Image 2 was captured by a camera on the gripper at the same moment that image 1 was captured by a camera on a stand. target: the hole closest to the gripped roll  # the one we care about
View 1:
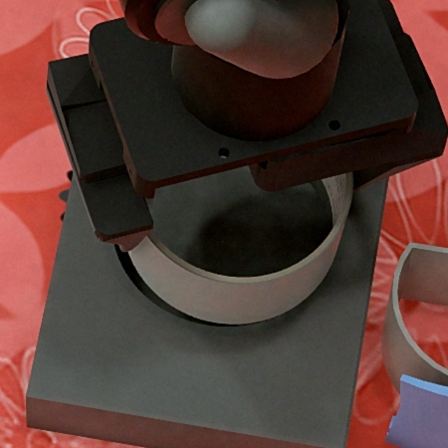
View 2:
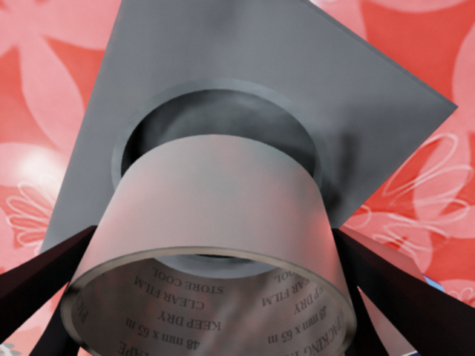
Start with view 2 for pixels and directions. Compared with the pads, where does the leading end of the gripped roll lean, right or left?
right

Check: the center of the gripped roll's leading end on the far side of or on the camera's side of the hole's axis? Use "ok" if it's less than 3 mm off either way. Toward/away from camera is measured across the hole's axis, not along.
far side

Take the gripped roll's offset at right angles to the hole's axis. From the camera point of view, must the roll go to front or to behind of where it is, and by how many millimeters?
To front, 6.5 mm

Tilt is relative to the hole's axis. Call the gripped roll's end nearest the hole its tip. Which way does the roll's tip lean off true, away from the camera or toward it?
Toward

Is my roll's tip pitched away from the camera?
No.
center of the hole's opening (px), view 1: [224, 224]
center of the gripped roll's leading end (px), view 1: [231, 220]
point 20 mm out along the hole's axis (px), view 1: [226, 200]
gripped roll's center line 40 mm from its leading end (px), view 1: [239, 182]
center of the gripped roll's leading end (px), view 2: [219, 223]
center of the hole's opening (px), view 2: [221, 187]
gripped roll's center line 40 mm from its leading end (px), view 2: [211, 320]
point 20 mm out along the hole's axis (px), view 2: [219, 217]
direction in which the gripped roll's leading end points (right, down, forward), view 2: [0.02, -0.62, 0.78]
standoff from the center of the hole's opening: 15.8 mm
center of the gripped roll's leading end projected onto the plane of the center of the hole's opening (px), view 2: [221, 200]
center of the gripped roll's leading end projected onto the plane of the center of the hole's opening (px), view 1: [229, 239]

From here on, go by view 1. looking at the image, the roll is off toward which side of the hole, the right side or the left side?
the right side

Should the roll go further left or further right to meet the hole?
left
